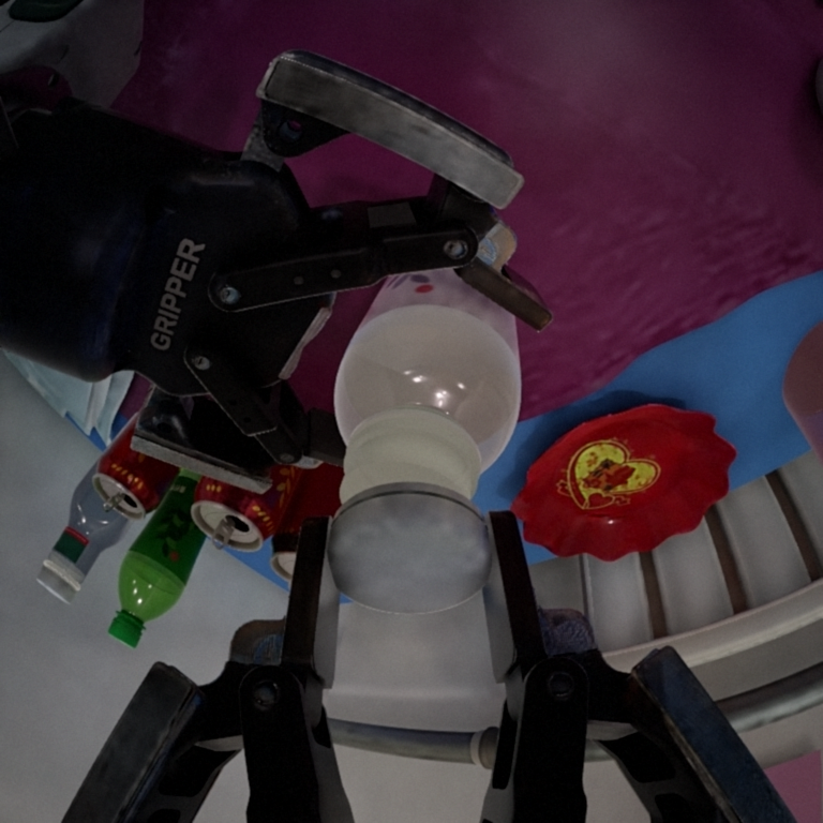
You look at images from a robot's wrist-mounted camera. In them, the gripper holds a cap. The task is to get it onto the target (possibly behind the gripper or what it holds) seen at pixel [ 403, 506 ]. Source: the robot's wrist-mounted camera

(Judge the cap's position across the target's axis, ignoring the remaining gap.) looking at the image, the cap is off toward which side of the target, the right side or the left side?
the right side
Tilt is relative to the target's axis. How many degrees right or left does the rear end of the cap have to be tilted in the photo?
7° left.
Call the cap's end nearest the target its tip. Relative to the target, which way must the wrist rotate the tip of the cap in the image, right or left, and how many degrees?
Right, 7 degrees
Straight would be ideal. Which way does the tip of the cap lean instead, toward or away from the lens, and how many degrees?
Away from the lens, 8°
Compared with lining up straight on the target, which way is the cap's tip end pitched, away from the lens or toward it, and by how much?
Away from the lens, 8°
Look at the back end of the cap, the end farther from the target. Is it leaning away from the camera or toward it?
Toward it
